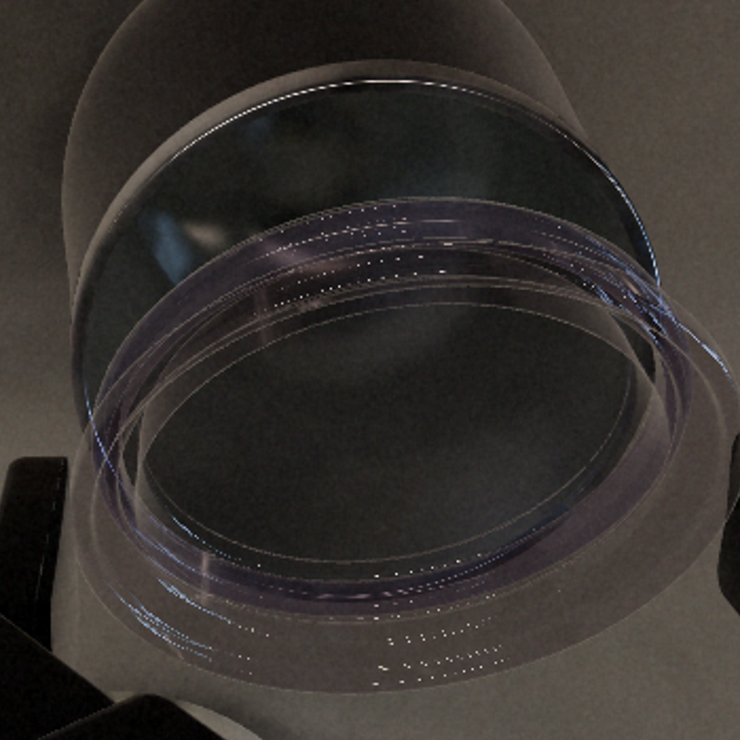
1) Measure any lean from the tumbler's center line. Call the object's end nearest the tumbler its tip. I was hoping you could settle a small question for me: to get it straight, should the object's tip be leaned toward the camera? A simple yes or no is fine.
No
